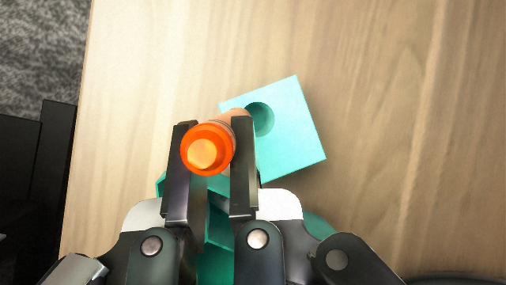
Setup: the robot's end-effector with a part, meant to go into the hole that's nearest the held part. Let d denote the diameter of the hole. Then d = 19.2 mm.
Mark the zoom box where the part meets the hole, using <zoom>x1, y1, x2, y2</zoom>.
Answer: <zoom>170, 70, 300, 200</zoom>
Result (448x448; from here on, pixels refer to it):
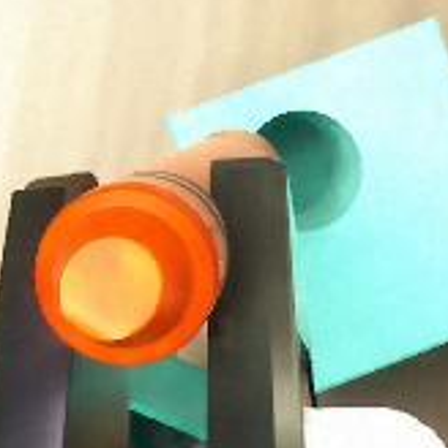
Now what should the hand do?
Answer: Swing the part's back end 8° to the right and 2° toward the top of the picture, pivoting on its leading end. Move the part 10.6 mm to the right. Then push it straight in.
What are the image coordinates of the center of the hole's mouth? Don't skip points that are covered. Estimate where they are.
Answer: (302, 171)
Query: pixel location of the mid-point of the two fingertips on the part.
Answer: (167, 230)
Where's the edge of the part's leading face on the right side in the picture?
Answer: (283, 175)
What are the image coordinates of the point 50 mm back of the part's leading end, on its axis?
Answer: (202, 205)
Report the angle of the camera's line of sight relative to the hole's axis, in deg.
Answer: 6°
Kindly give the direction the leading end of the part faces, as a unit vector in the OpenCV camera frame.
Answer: [0.05, -0.12, 0.99]
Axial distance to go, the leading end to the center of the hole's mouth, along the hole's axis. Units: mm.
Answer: Unclear when looking along the axis: roughly 2 to 25 mm. A side view would help.
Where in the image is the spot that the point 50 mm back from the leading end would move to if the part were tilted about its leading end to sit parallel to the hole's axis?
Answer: (260, 189)
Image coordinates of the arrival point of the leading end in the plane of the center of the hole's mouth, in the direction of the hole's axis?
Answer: (234, 174)
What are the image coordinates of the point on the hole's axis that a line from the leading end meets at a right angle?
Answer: (305, 172)
